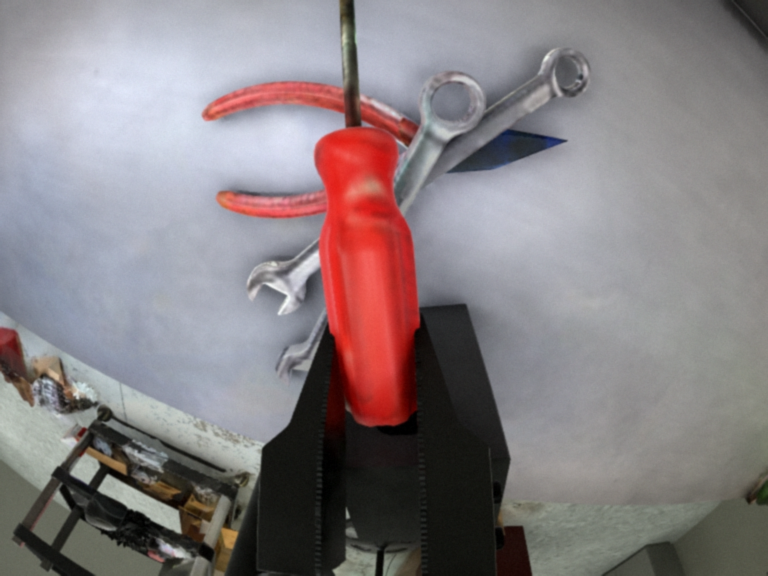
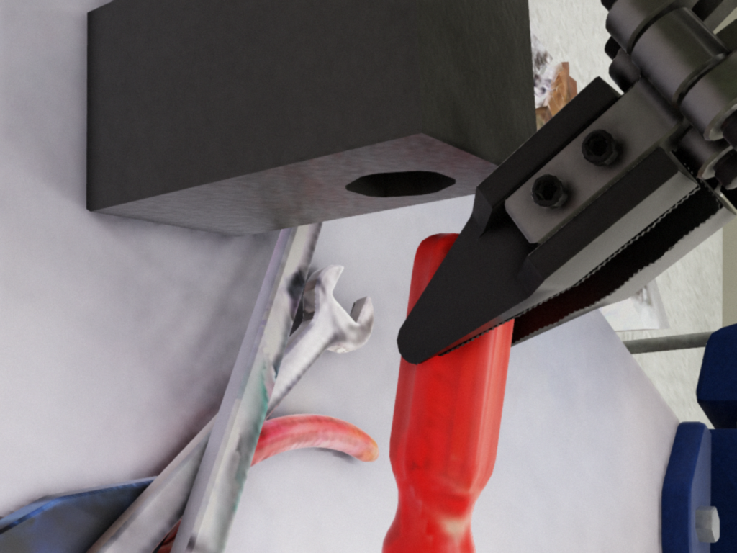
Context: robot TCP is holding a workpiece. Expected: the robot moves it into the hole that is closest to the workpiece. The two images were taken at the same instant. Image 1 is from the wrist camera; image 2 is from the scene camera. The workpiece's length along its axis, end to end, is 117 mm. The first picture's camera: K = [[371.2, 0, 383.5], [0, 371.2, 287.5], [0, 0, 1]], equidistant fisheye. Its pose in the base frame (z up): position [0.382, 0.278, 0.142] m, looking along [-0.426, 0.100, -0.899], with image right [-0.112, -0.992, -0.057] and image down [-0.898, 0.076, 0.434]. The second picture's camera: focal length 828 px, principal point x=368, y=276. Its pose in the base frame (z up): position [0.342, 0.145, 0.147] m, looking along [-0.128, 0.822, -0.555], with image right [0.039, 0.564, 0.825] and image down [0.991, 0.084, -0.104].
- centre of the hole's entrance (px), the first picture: x=404, y=409
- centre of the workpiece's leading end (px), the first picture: x=384, y=413
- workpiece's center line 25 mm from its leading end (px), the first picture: x=374, y=321
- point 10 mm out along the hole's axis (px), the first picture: x=401, y=384
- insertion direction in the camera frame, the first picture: [0.11, 0.90, 0.43]
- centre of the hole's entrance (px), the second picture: x=400, y=184
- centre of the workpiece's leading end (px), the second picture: x=471, y=236
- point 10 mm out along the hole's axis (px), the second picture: x=402, y=233
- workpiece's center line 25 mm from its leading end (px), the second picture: x=453, y=362
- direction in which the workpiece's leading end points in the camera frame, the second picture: [0.14, -0.99, 0.00]
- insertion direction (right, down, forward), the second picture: [-0.04, -0.99, 0.13]
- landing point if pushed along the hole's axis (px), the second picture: x=468, y=177
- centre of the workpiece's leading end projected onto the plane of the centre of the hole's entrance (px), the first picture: x=389, y=442
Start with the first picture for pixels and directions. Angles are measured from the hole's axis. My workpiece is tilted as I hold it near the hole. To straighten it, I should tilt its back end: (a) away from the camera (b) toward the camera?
b
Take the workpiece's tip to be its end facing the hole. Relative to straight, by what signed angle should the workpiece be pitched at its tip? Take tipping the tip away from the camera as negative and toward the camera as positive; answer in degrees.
-13°
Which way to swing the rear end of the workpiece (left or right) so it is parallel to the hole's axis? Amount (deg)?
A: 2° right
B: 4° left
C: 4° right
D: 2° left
D
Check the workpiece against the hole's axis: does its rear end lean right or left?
right
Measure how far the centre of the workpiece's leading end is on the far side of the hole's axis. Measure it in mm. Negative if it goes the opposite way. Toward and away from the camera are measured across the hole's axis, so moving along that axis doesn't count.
-12.8
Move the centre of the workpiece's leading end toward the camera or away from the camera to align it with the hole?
away
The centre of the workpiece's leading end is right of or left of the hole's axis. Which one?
left
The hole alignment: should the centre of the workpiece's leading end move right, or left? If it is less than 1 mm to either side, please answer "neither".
right
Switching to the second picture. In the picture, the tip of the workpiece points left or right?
right
